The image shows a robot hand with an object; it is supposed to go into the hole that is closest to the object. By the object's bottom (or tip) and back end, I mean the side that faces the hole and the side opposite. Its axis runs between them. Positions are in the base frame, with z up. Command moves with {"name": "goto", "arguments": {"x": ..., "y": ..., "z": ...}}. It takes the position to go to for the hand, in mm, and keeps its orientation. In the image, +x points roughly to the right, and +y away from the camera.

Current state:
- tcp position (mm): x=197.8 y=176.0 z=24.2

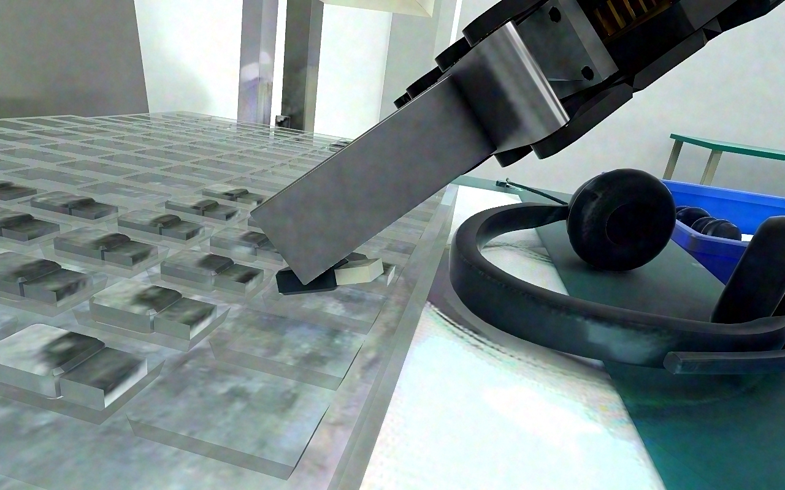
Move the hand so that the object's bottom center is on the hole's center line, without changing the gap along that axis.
{"name": "goto", "arguments": {"x": 196.6, "y": 180.0, "z": 24.2}}
